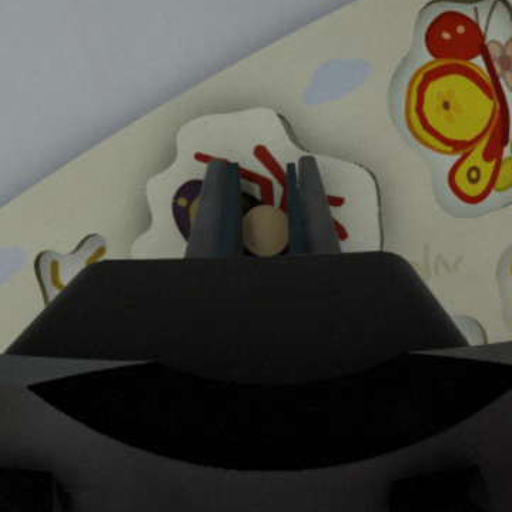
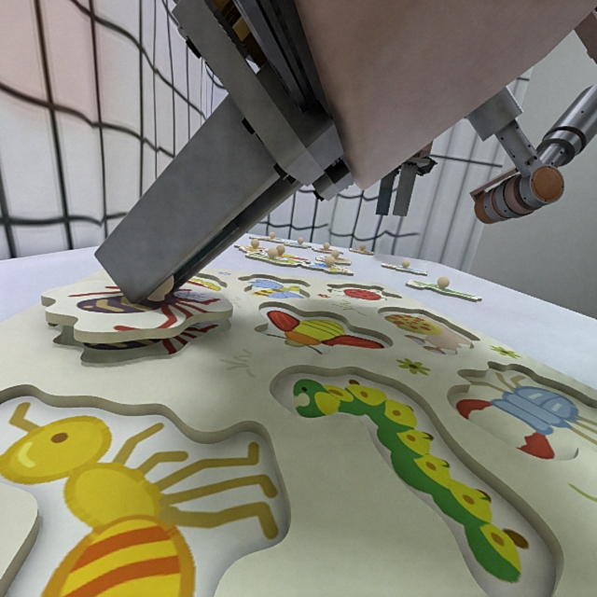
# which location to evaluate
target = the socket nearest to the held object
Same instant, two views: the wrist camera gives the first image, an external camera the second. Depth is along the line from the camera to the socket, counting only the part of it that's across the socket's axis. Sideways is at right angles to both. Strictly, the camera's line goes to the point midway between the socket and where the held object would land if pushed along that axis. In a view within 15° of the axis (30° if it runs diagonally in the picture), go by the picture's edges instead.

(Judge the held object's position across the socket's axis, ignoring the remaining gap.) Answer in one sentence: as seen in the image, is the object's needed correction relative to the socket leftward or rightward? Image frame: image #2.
Its needed correction is rightward.
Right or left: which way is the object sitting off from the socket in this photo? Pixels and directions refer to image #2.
left
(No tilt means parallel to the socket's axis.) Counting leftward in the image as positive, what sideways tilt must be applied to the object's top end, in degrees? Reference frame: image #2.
1.9°
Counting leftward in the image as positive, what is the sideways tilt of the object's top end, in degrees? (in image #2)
-1.9°
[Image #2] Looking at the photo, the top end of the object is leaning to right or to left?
right
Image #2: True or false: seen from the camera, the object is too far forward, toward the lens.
True
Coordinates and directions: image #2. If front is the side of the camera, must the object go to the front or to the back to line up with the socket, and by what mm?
To the back, 3.7 mm.
